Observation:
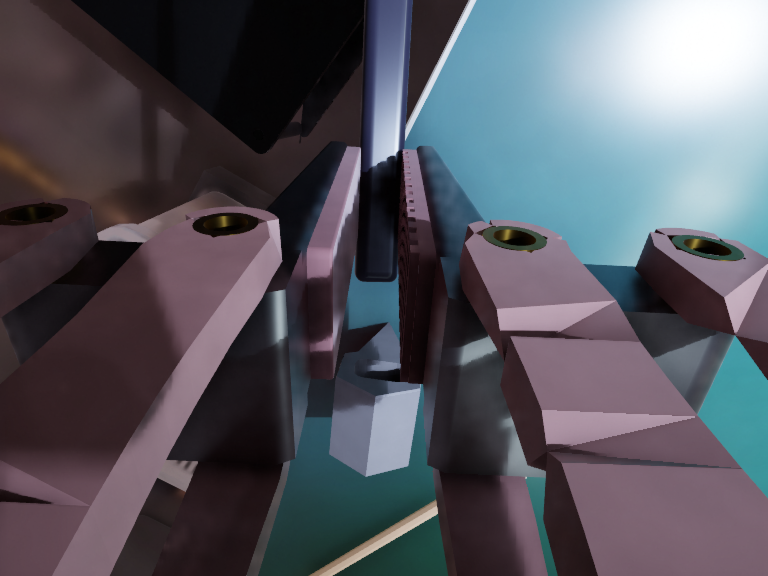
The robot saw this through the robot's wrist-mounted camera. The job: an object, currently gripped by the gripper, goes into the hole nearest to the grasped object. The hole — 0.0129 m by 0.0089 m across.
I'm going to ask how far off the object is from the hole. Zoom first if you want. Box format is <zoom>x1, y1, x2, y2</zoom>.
<zoom>240, 160, 530, 450</zoom>
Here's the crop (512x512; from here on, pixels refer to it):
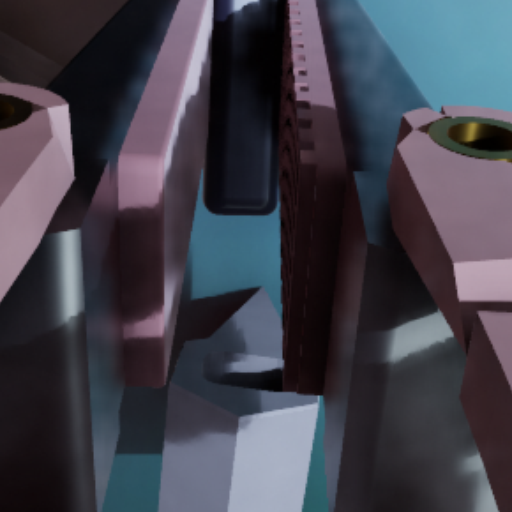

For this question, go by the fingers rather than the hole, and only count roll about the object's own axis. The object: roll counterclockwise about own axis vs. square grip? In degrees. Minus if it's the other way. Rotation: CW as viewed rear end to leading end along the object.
10.2

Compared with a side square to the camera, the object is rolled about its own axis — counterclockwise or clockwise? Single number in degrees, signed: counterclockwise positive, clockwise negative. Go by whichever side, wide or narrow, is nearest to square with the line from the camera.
9.6

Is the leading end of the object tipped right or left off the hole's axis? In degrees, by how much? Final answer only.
Right, 3.8 degrees

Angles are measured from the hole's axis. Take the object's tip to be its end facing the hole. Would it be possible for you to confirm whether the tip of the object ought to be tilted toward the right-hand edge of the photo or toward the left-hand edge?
It ought to be tilted toward the left-hand edge.

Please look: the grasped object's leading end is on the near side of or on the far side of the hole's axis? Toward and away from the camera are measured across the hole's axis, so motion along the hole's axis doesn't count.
Far side

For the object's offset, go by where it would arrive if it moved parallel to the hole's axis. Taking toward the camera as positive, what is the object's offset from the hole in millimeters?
-4 mm

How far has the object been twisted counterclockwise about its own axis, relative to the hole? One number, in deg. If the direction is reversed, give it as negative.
14.3

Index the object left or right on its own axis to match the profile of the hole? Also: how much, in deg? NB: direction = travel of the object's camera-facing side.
Left, 14.3 degrees

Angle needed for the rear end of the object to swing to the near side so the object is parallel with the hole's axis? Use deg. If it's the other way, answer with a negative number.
9.8

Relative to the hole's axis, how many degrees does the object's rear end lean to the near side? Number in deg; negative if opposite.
-9.8
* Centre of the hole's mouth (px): (247, 370)
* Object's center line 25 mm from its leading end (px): (248, 23)
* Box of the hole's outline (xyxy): [200, 351, 294, 391]
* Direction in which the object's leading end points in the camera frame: [-0.05, 0.98, 0.20]
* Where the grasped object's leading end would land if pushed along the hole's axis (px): (223, 353)
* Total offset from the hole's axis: 5 mm
